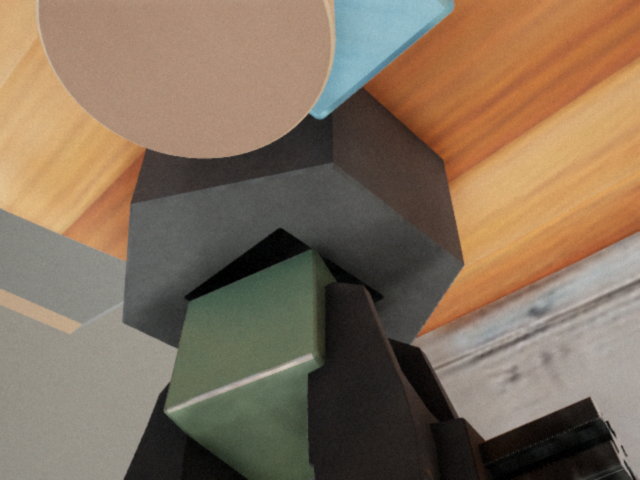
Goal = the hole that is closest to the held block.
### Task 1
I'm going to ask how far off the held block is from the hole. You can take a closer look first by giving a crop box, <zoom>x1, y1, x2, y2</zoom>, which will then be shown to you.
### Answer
<zoom>100, 130, 450, 480</zoom>
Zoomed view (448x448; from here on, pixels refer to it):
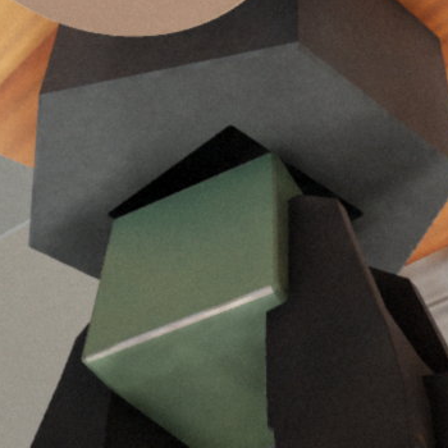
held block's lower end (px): [237, 245]
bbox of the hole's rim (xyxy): [106, 124, 365, 285]
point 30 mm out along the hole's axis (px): [227, 384]
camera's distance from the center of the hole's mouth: 13.5 cm
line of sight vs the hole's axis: 53 degrees
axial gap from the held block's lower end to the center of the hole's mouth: 4.5 mm
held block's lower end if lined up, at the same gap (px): [234, 236]
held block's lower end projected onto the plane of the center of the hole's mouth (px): [238, 223]

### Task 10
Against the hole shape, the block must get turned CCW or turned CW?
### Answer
CCW

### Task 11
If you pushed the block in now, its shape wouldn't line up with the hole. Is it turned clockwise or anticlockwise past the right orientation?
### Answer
It's turned clockwise past it.

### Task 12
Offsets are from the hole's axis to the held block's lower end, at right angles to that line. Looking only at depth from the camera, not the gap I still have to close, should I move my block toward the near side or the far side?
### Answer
Toward the near side.

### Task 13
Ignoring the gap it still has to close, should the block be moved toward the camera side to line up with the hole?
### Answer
Yes

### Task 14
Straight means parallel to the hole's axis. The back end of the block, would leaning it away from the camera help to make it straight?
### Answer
Yes

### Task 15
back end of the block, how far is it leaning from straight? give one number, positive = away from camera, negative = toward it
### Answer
-12°

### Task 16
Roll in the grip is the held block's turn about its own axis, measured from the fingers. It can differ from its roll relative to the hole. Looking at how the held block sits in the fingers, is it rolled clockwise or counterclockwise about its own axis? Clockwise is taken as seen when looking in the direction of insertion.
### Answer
clockwise
